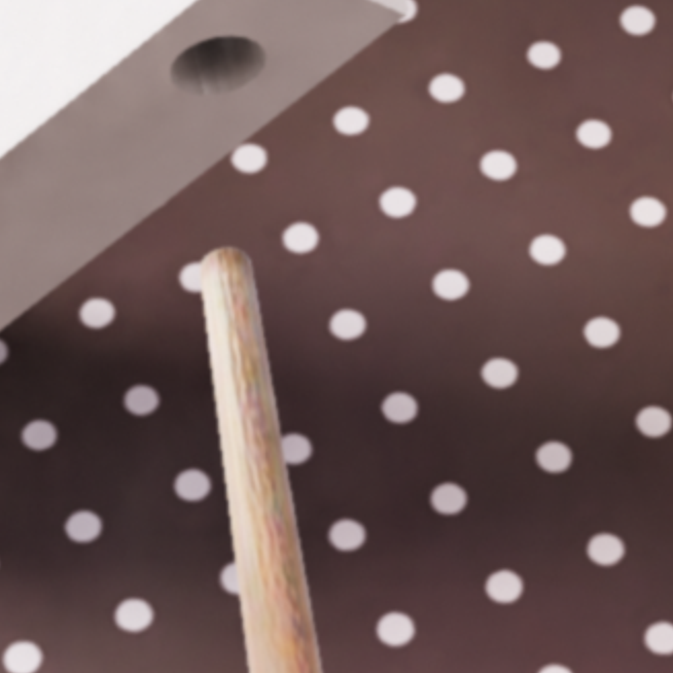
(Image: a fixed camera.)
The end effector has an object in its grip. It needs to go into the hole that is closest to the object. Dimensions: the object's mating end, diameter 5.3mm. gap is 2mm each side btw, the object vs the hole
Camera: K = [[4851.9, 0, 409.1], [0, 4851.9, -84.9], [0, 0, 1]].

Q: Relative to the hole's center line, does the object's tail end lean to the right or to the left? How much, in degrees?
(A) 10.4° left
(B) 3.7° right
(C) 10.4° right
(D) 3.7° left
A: D
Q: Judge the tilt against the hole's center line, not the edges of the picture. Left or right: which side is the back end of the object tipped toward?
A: Left
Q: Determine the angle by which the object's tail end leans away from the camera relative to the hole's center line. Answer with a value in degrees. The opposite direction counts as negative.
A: -7.7
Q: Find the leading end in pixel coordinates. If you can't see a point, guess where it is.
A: [224, 262]
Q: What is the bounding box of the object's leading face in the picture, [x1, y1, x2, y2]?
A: [198, 245, 250, 279]
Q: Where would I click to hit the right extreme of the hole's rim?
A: [265, 54]
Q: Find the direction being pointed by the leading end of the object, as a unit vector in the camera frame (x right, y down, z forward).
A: [-0.14, -0.71, 0.69]
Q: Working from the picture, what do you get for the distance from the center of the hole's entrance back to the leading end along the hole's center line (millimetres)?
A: 21.9
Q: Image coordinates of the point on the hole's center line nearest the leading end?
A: [264, 254]
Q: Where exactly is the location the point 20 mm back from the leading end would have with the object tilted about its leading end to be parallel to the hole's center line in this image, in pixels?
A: [268, 444]
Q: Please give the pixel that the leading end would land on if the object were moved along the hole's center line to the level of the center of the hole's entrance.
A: [179, 73]
